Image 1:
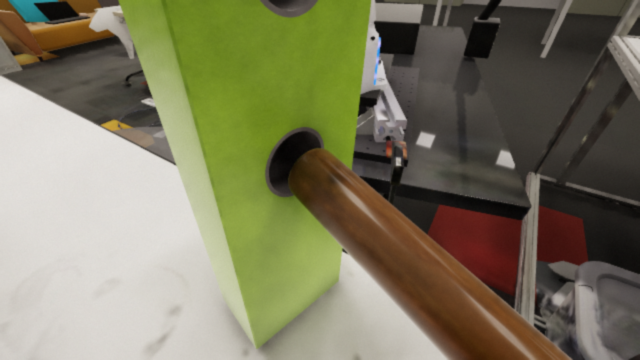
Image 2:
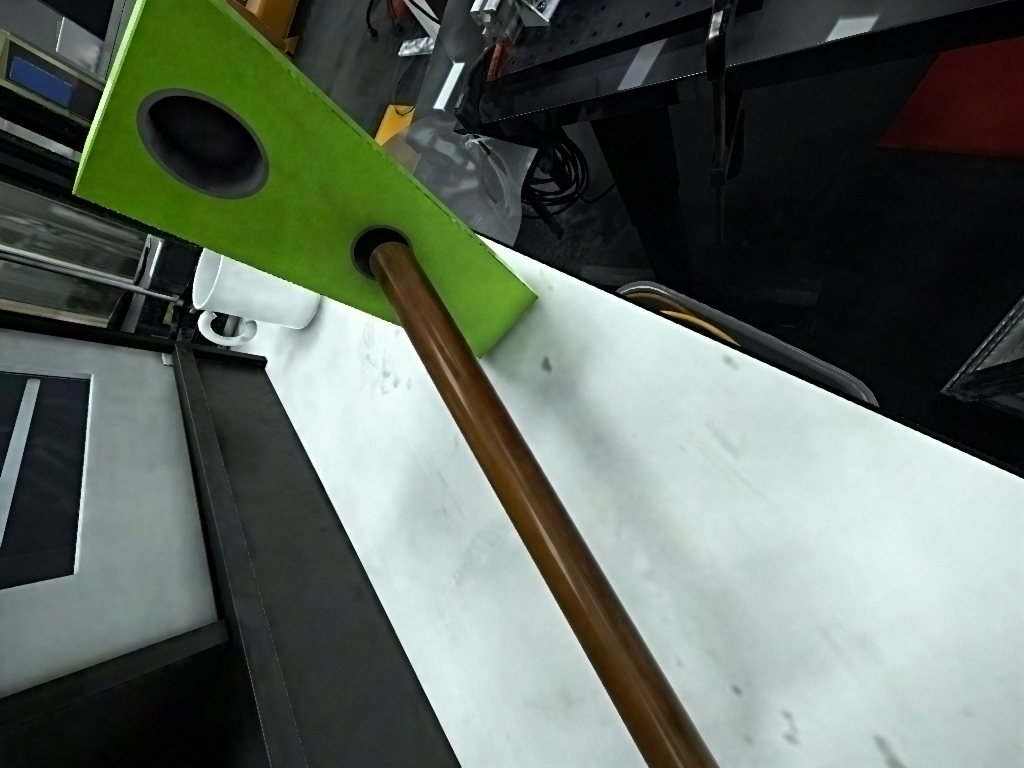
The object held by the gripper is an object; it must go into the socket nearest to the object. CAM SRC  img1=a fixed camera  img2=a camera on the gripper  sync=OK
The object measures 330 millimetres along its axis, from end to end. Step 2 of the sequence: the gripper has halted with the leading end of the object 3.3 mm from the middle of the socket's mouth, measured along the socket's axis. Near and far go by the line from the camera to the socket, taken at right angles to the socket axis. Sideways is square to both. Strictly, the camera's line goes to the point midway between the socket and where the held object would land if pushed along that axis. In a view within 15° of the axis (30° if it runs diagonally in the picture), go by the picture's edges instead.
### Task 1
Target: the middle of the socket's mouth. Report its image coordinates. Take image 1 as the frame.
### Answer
[296, 163]
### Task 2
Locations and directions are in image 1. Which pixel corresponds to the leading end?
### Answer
[307, 169]
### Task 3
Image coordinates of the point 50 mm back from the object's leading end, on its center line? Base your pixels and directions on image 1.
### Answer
[453, 310]
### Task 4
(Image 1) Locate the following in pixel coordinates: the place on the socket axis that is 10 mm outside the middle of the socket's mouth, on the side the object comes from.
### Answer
[319, 179]
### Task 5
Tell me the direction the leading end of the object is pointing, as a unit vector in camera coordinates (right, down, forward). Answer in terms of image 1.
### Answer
[-0.60, -0.58, 0.56]
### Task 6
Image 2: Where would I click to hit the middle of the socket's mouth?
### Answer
[383, 255]
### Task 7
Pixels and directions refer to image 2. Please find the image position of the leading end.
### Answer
[390, 257]
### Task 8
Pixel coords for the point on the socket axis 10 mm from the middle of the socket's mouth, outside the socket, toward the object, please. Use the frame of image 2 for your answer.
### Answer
[393, 269]
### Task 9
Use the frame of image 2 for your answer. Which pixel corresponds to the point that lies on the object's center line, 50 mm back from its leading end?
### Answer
[450, 361]
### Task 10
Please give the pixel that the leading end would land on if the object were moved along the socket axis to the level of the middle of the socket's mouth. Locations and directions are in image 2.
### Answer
[387, 253]
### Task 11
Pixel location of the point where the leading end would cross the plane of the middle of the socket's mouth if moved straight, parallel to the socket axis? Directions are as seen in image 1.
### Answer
[300, 164]
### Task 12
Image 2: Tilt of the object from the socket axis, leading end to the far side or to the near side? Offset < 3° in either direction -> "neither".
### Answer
Near side
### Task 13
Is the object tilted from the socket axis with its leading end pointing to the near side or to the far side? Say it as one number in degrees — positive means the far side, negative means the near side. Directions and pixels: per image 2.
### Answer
-7.6
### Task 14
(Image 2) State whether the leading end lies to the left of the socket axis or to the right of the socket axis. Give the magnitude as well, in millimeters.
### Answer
Right, 1.5 mm
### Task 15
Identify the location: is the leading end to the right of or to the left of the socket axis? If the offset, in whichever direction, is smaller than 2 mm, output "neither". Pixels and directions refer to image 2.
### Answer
neither
